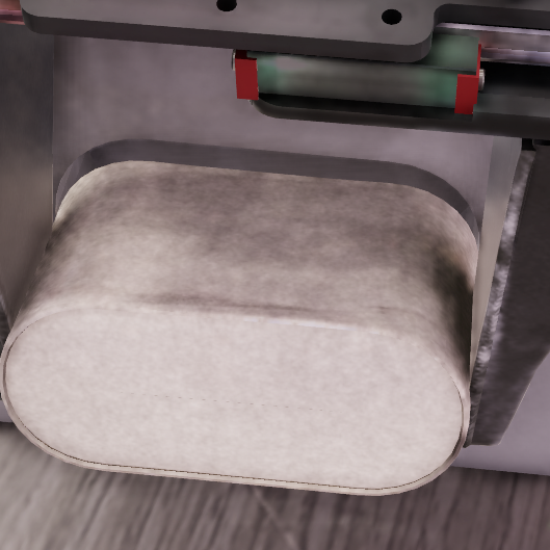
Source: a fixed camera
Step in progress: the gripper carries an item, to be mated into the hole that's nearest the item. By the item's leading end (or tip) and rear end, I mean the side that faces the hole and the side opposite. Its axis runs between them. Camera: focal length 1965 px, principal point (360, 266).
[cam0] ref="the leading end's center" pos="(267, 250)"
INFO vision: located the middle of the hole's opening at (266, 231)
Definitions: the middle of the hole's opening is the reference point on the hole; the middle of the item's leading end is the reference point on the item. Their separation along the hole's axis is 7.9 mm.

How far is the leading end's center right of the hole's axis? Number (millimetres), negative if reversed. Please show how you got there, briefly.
Leading end at (267, 250), hole at (266, 231)
Gap along the axis ≈ 7.9 mm
Pushed straight in, it lands at (272, 223)
Its miss has a component of 4.5 px right
Scale that way ≈ 5.79 px/mm
Offset = 4.5 / 5.79 = 0.8 mm
Answer: 0.8

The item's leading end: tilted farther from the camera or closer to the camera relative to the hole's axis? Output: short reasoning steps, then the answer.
If it were straight, the item would be seen about 38° from end-on
It's seen about 33° from end-on
Its rear end leans 38 - 33 = 5° closer to the camera, so its leading end points farther from the camera
Answer: farther

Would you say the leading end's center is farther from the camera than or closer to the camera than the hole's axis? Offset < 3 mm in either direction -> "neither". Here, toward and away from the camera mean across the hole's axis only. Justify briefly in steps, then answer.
Leading end at (267, 250), hole at (266, 231)
Gap along the axis ≈ 7.9 mm
Pushed straight in, it lands at (272, 223)
Its miss has a component of 9.5 px closer to the camera
Scale that way ≈ 4.61 px/mm
Offset = 9.5 / 4.61 = 2.1 mm
Answer: neither

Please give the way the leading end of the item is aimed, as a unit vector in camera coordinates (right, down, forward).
[0.08, -0.54, 0.83]

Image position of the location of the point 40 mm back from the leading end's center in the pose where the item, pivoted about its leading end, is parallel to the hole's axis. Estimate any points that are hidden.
(233, 406)

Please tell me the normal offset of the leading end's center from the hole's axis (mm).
2.2 mm
